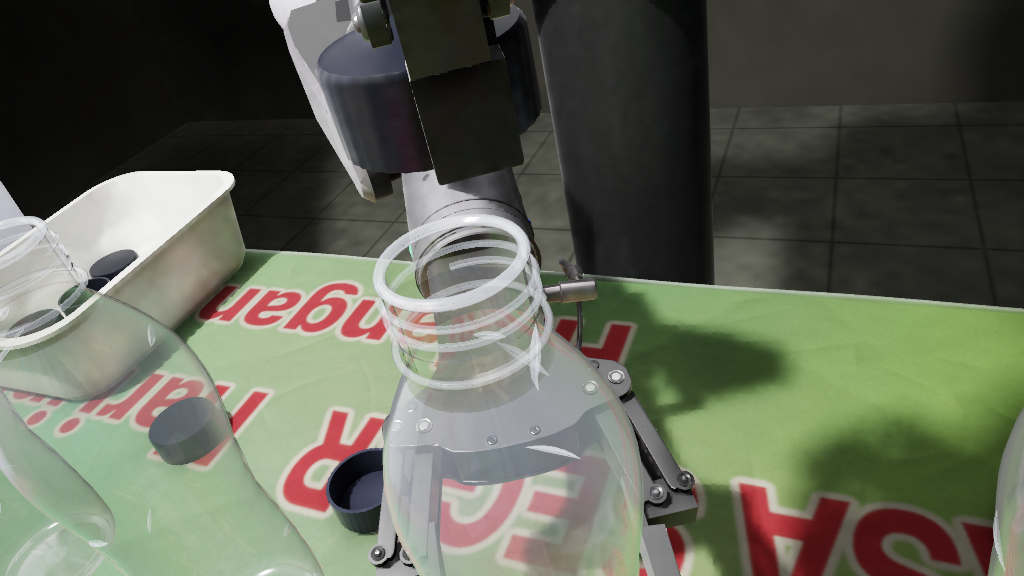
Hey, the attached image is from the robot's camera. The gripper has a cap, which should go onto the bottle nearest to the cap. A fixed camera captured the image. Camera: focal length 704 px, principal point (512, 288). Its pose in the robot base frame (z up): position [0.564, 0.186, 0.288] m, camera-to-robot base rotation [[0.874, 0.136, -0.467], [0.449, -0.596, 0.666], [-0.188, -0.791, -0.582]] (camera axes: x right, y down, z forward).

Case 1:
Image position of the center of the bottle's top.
(449, 254)

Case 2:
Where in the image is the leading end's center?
(442, 123)

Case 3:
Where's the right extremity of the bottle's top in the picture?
(527, 233)

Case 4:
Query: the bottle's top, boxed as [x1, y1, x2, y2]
[371, 211, 528, 305]

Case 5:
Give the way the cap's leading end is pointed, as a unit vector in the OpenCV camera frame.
[0.20, 0.78, 0.59]

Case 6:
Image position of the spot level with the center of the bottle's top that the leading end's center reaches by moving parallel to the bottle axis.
(469, 224)

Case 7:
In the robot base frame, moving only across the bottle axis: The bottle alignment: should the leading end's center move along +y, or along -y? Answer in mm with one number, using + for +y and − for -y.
-11

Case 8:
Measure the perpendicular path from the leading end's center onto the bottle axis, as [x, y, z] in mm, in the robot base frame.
[1.7, -11.5, 0.0]

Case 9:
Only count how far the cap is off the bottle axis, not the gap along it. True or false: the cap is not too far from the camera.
False

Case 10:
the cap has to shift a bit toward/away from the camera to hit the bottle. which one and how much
toward, 10 mm

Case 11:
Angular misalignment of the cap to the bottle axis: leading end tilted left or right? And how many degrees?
right, 1 degree

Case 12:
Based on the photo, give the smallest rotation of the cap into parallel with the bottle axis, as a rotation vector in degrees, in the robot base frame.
[-1, 0, 0]
